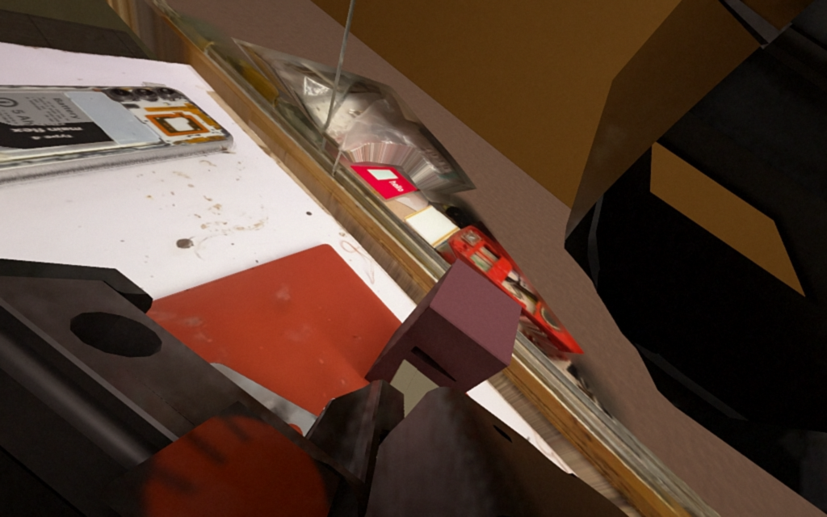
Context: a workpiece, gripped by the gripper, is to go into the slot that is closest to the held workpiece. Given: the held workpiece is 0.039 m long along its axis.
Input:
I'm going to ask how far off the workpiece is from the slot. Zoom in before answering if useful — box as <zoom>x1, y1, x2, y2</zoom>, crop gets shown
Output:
<zoom>360, 290, 520, 450</zoom>
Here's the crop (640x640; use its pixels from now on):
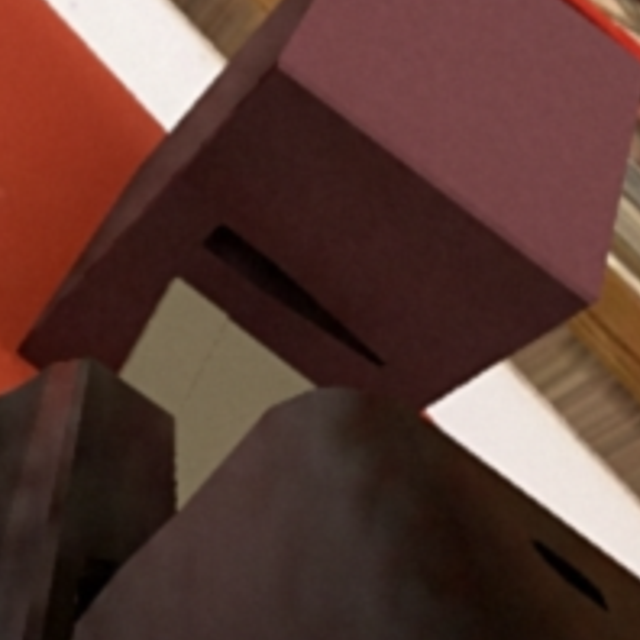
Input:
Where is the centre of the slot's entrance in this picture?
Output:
(296, 299)
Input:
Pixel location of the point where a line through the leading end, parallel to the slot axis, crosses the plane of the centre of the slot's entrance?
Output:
(295, 252)
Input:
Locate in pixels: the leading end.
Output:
(253, 339)
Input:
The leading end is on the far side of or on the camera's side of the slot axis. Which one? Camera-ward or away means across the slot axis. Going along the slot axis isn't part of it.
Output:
camera's side
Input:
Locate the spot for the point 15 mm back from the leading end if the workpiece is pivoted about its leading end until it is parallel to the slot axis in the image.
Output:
(189, 472)
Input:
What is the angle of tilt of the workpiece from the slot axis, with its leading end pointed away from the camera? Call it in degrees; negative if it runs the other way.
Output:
+1
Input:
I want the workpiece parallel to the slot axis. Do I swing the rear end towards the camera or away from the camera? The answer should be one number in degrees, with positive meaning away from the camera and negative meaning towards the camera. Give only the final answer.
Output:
+1
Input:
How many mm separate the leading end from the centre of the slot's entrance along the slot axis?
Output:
12 mm
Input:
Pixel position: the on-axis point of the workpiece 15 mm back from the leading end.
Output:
(190, 471)
